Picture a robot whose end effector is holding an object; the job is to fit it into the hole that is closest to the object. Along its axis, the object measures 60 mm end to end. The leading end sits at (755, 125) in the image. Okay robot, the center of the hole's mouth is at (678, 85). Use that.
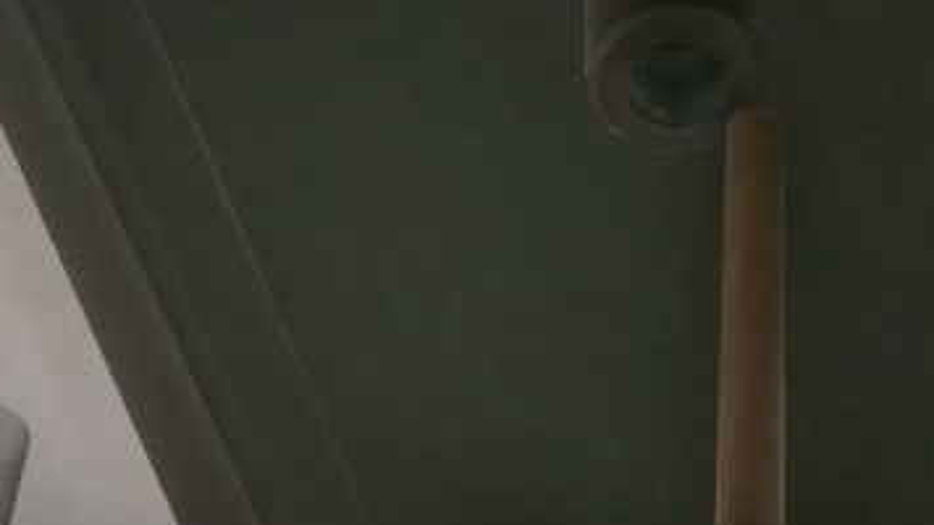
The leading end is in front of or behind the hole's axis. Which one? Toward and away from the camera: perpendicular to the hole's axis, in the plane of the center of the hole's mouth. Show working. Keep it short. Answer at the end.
Leading end at (755, 125), hole at (678, 85)
Gap along the axis ≈ 2.0 mm
Pushed straight in, it lands at (752, 98)
Its miss has a component of 18.3 px away from the viewer
Scale that way ≈ 18.52 px/mm
Offset = 18.3 / 18.52 = 1.0 mm
Answer: behind
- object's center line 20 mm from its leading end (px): (750, 446)
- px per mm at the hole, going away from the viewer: 18.6
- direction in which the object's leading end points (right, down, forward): [0.00, -0.67, 0.74]
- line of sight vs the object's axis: 37 deg
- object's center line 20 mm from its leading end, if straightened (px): (786, 440)
